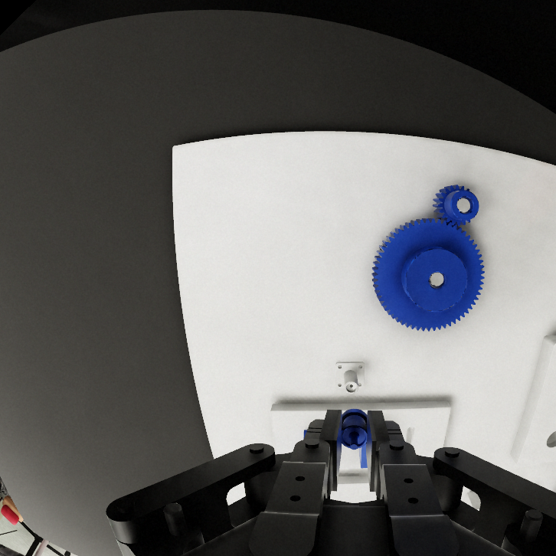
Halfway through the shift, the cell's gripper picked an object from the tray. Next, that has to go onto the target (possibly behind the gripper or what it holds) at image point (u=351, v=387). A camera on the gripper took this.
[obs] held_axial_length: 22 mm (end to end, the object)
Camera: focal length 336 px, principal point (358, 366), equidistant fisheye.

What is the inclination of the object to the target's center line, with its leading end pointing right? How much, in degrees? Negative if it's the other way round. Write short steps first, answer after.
Leading end at (354, 420)
20 mm back along its center line: (354, 443)
If it were straight, that would be at (357, 446)
The difference has a component of 3.1 px left
At about 2.23 px/mm, that's 3.1 / 2.23 = 1.4 mm
Its tail end leans asin(1.4 / 20) = 4° that way, so its leading end points right
=> +4

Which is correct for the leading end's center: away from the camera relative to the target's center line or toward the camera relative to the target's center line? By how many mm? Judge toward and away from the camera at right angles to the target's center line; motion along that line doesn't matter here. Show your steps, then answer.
Leading end at (354, 420), target at (351, 387)
Gap along the axis ≈ 29.0 mm
Pushed straight on, it lands at (351, 391)
Its miss has a component of 3.8 px away from the camera
Scale that way ≈ 1.52 px/mm
Offset = 3.8 / 1.52 = 2.5 mm
=> 2.5 mm away
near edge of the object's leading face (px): (352, 408)
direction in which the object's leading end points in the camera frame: [0.00, -0.38, 0.93]
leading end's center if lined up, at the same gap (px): (355, 416)
